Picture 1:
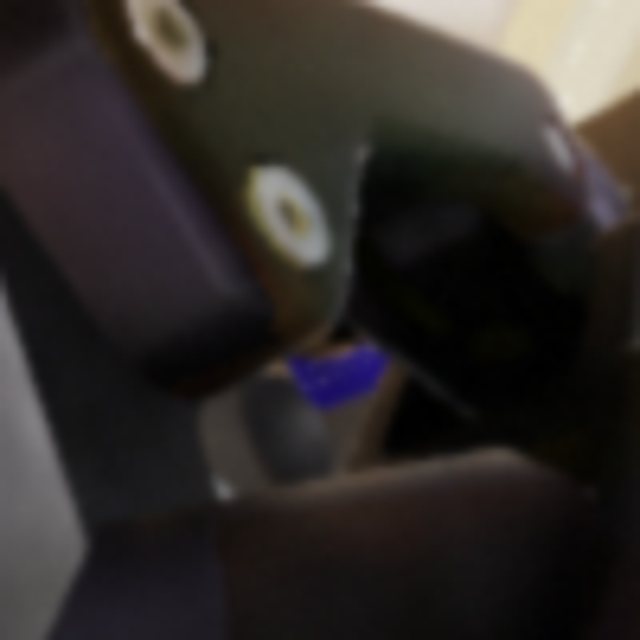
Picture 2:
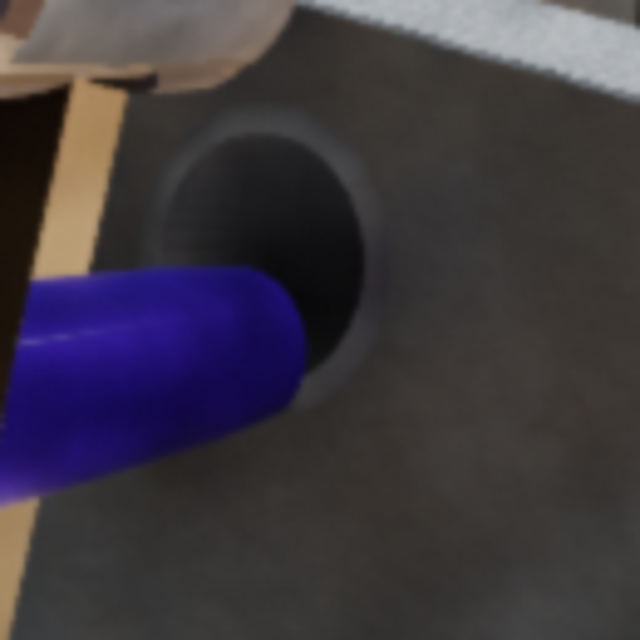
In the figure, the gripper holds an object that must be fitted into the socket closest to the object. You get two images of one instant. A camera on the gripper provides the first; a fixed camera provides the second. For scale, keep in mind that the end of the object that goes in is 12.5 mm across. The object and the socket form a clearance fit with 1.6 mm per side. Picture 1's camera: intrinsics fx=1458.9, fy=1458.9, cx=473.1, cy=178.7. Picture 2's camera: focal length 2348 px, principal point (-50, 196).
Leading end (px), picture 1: (312, 374)
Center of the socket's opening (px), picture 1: (292, 433)
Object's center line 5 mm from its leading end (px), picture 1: (345, 357)
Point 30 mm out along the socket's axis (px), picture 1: (496, 337)
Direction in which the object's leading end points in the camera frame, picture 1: [-0.83, 0.47, 0.29]
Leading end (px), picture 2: (243, 344)
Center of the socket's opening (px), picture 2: (258, 259)
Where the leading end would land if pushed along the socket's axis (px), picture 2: (294, 340)
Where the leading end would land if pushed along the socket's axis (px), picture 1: (280, 390)
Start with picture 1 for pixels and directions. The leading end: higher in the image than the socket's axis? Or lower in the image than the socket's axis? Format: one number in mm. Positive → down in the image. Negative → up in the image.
-5.4
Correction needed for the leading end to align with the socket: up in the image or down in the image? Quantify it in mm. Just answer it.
5.4 mm down
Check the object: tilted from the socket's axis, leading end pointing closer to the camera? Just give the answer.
Yes
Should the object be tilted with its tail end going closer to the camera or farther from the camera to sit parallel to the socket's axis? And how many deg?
4° closer
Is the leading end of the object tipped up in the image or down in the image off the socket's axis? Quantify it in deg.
2° down
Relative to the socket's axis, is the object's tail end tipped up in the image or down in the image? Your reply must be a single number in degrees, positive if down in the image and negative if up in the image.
-2
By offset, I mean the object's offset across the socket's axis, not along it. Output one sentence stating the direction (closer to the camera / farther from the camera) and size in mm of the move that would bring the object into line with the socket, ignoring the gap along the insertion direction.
Move it 1.5 mm closer to the camera.
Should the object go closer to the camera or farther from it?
Closer
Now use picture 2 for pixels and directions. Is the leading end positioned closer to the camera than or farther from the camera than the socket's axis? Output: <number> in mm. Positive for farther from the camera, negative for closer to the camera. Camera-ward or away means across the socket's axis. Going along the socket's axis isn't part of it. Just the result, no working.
-2.3
